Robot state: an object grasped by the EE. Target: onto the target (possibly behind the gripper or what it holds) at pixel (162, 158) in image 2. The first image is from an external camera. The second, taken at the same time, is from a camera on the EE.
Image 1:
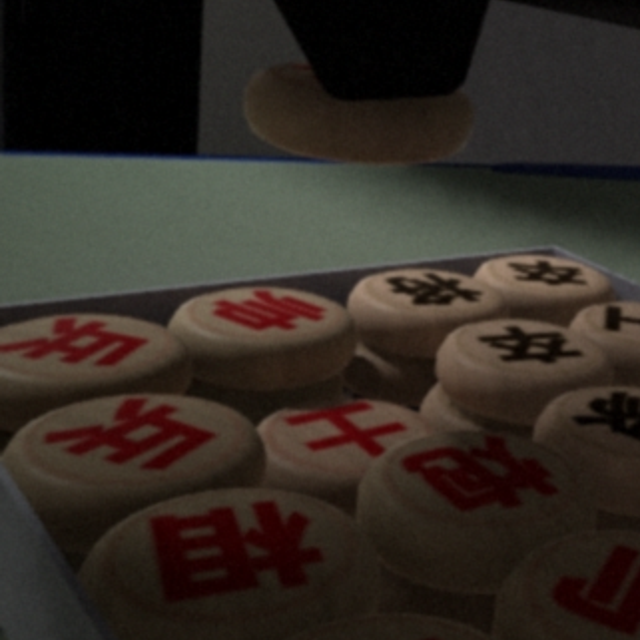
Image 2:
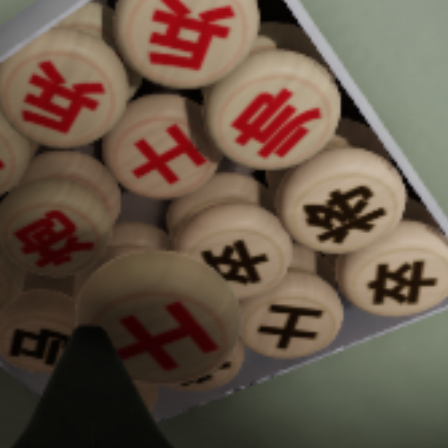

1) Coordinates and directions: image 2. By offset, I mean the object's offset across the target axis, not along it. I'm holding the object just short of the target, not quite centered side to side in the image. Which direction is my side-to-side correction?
Rightward.

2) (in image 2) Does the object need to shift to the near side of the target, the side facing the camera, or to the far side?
far
